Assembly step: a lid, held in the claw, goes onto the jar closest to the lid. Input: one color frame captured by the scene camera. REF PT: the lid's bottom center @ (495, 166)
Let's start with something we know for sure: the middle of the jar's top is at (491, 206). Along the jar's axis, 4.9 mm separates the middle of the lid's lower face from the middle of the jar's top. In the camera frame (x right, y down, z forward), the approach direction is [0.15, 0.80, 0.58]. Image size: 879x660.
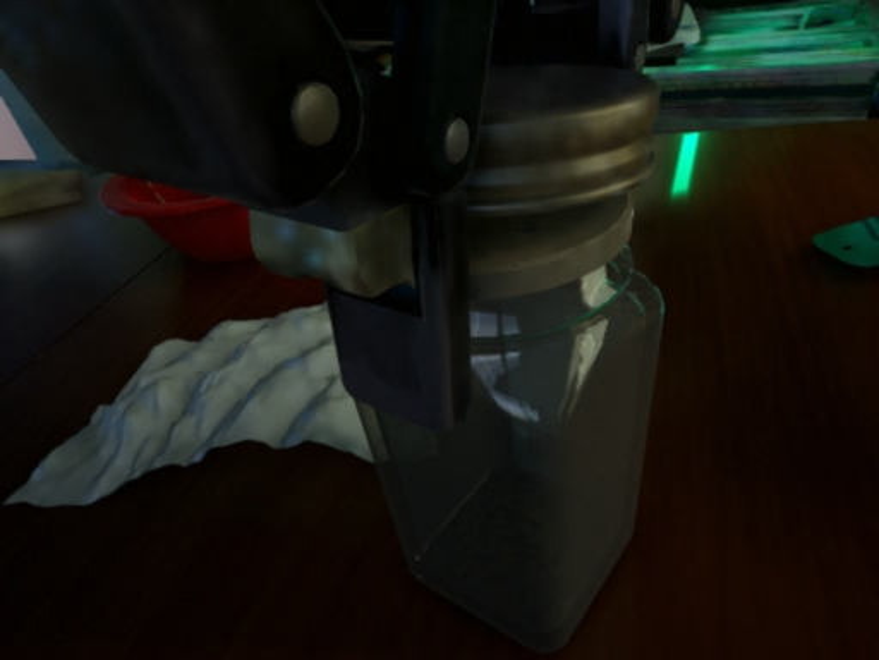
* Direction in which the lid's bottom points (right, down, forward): [0.07, 0.85, 0.53]
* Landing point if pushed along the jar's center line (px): (497, 195)
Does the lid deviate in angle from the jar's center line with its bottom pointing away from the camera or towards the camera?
Towards
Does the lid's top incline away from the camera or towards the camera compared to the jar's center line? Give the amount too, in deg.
Away, 4°
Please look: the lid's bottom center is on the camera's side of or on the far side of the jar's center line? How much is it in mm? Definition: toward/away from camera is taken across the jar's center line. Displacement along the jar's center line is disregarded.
Far side, 3.8 mm
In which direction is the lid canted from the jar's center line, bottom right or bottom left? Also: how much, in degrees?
Left, 5°
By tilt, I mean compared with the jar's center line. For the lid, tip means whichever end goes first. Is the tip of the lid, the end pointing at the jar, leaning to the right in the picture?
No
